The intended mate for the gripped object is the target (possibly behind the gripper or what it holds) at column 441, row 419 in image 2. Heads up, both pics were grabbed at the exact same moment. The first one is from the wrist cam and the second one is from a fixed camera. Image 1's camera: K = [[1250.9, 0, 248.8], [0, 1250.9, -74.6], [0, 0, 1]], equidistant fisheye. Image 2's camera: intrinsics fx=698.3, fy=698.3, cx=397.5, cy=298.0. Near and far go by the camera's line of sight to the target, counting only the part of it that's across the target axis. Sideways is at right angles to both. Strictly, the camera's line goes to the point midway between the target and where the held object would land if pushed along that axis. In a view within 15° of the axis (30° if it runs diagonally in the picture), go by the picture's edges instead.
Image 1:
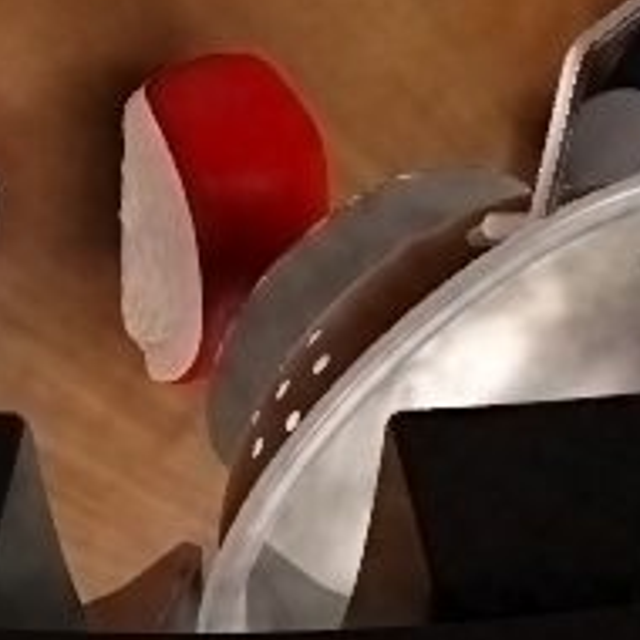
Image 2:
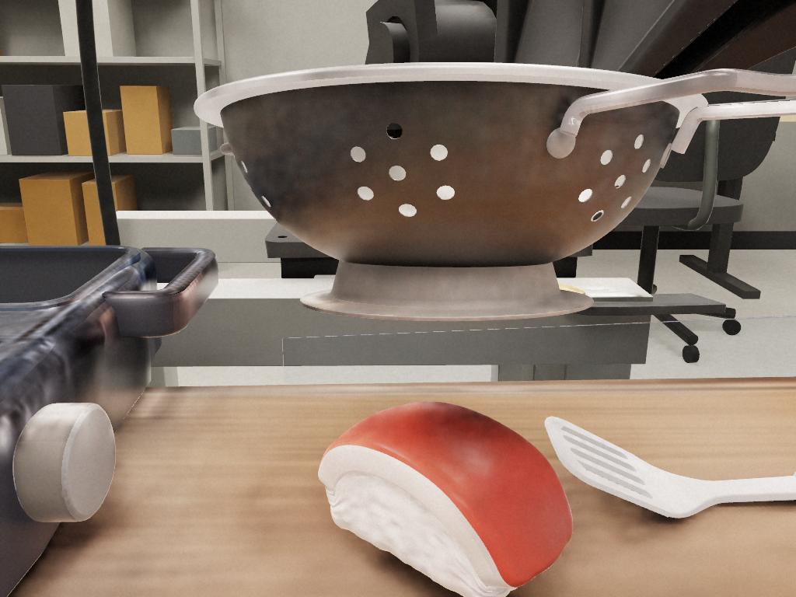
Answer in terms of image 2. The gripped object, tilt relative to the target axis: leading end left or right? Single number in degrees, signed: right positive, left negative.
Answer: 1
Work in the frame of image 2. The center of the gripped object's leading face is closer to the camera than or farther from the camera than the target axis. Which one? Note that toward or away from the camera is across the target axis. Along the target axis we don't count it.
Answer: closer
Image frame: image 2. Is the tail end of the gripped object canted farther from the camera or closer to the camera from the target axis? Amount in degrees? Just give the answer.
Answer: farther, 10 degrees
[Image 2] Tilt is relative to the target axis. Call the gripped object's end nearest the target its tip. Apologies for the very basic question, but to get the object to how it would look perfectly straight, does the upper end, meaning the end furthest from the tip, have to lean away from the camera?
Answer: No
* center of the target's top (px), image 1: (265, 276)
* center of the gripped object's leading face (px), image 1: (390, 341)
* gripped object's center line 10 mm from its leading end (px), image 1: (428, 381)
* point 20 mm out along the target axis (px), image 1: (344, 330)
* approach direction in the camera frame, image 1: [-0.58, -0.20, 0.79]
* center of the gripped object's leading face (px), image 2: (444, 301)
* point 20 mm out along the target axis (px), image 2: (443, 335)
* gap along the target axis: 28.4 mm
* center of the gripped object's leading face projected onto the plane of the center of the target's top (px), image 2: (441, 423)
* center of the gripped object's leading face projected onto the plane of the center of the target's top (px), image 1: (274, 265)
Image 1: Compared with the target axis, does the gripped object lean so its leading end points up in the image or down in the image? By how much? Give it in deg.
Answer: up, 10 degrees
